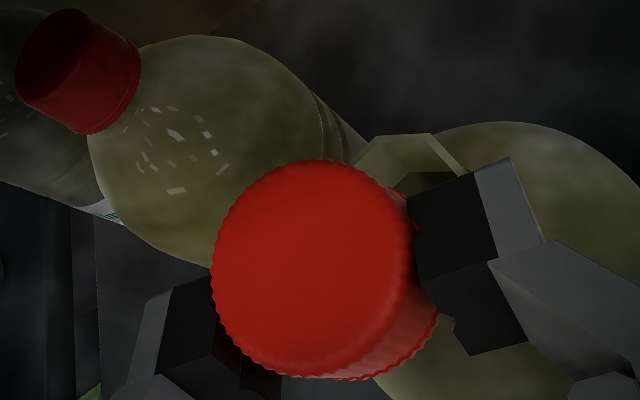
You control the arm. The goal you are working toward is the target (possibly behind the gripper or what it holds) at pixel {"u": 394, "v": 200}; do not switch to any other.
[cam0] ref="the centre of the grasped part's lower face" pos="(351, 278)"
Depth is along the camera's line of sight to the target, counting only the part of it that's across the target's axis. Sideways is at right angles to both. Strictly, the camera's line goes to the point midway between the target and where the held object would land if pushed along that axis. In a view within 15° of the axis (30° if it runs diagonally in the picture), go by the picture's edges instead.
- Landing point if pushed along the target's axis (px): (361, 282)
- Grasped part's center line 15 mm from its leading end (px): (311, 265)
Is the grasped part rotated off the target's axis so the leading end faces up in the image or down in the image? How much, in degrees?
Up, 1°
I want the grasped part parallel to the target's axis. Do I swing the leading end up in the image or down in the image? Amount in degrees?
Down, 1°
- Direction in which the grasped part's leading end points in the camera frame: [0.41, 0.23, 0.88]
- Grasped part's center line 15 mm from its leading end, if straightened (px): (302, 257)
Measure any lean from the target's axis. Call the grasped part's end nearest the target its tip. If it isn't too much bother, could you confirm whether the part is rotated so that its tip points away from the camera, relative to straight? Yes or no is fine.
Yes
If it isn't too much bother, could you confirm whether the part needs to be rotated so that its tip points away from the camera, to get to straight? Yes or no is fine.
No
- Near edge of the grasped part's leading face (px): (435, 331)
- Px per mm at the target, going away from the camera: 5.3
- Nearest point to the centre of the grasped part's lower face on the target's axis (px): (385, 193)
